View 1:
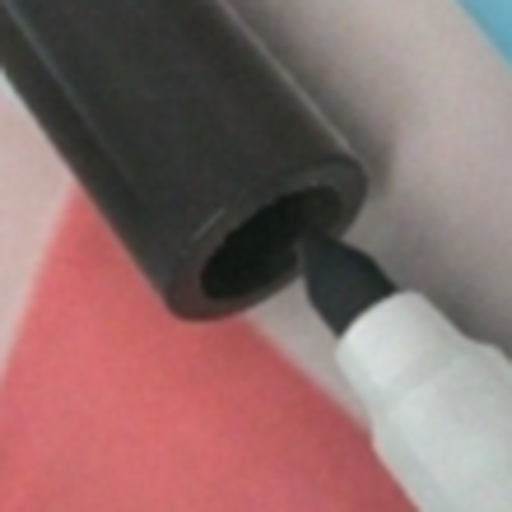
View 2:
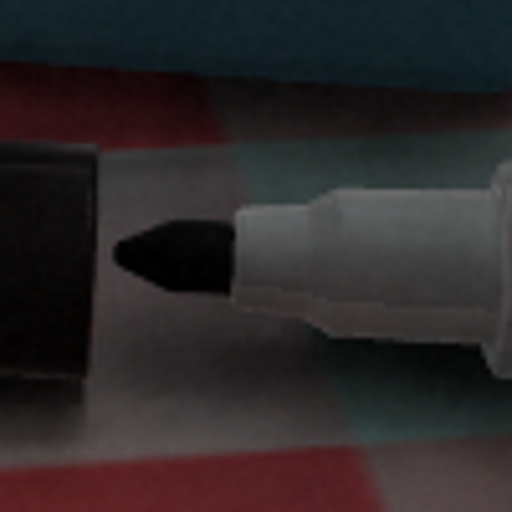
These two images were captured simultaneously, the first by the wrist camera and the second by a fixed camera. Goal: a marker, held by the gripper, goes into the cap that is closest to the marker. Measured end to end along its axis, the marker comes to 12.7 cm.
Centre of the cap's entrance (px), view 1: (271, 243)
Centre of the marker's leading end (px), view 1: (304, 235)
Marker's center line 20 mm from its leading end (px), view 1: (485, 459)
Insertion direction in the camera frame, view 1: [-0.63, -0.70, 0.33]
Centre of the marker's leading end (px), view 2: (114, 253)
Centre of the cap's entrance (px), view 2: (94, 261)
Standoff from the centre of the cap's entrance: 0.0013 m
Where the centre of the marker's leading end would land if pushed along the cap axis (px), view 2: (95, 252)
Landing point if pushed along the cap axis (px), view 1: (293, 221)
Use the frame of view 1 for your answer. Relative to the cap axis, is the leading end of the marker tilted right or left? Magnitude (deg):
Left, 1°
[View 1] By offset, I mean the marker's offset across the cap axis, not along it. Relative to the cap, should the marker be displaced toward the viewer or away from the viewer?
Away from the viewer
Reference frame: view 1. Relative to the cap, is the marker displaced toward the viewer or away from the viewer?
Toward the viewer
